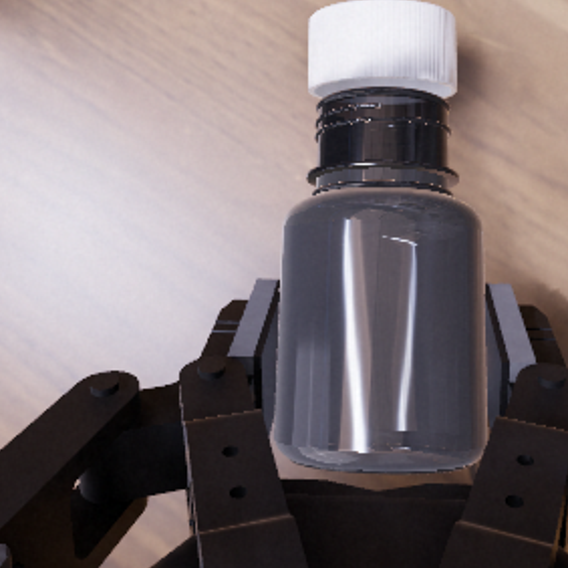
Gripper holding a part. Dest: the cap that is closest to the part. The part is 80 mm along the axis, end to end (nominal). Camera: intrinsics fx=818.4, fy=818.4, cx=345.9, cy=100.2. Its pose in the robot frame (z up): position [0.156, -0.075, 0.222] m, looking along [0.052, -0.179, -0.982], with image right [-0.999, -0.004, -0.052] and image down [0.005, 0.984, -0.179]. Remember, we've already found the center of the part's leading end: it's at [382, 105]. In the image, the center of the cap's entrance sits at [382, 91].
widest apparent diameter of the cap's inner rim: 136 px
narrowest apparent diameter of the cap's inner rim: 26 px
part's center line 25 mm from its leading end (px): [382, 207]
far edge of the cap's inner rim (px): [382, 104]
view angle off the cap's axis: 79°
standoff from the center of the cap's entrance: 0.4 cm
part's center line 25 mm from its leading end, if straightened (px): [383, 208]
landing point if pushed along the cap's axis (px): [382, 90]

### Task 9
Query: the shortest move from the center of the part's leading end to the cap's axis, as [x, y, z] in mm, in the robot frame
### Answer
[0.1, 0.0, -1.5]

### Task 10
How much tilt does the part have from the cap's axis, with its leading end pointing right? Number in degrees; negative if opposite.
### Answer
1

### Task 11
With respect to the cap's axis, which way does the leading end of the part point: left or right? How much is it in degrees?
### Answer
1° right

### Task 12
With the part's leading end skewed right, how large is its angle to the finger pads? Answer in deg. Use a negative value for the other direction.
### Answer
0

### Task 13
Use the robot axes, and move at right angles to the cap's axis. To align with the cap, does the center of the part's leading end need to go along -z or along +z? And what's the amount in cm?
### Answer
Can't tell exactly from this view: probably between 1.0 cm -z and 0.1 cm +z. A closer look or another angle would help.

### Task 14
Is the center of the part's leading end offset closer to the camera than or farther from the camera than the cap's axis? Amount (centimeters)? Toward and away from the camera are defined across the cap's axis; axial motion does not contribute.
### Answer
Hard to tell from this view: probably between 0.7 cm closer and 0.4 cm farther. A closer look or another angle would help.

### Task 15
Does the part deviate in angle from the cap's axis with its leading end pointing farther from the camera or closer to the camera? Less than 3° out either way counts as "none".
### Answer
farther

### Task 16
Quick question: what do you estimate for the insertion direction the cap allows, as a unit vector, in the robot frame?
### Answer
[0.00, -1.00, 0.00]

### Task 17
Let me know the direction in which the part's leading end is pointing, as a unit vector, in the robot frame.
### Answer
[-0.01, -0.99, -0.12]
